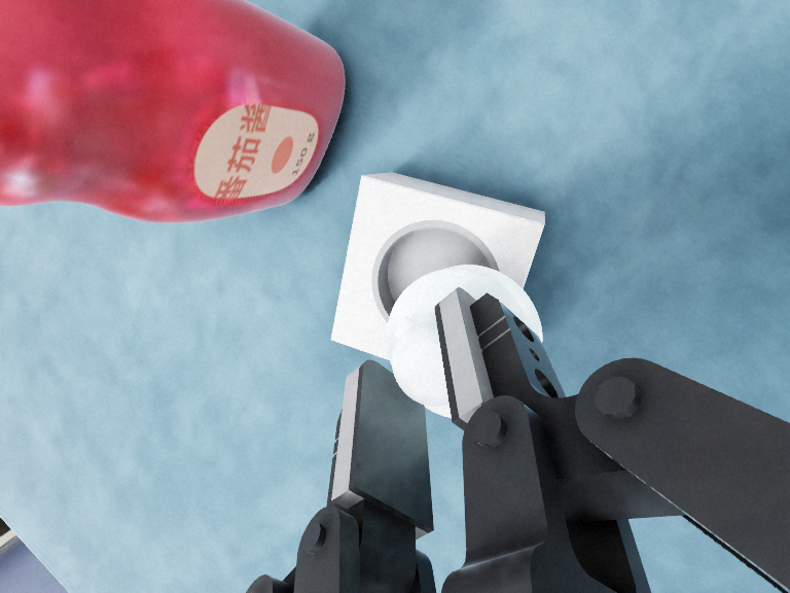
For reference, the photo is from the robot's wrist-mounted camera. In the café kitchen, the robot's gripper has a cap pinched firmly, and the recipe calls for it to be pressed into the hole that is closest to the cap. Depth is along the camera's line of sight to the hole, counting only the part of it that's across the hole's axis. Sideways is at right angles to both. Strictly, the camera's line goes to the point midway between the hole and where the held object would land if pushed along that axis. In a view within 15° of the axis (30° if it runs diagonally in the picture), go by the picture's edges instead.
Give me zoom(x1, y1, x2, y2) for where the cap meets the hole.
zoom(270, 160, 680, 570)
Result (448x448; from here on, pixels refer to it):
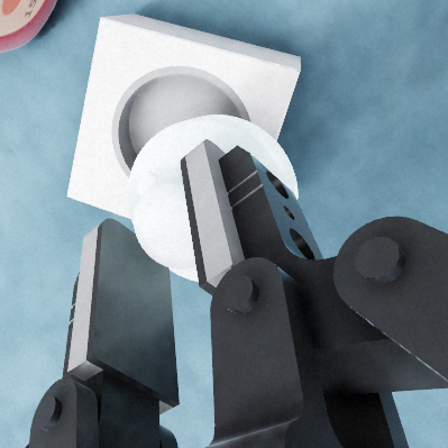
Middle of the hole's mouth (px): [179, 138]
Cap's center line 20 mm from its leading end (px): [195, 209]
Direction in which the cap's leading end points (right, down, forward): [0.42, -0.14, 0.90]
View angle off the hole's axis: 19.7°
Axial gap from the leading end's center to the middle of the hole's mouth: 31.0 mm
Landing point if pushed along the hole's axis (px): [232, 157]
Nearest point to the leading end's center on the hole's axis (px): [155, 166]

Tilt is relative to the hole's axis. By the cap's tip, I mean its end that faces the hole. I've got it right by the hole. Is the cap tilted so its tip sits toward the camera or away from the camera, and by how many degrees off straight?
Tip away from the camera, 2.8°

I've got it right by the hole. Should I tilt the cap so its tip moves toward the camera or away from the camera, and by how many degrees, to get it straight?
Tip toward the camera, 2.8°

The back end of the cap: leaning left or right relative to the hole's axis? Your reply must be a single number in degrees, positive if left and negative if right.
10.4
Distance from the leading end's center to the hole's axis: 18.7 mm
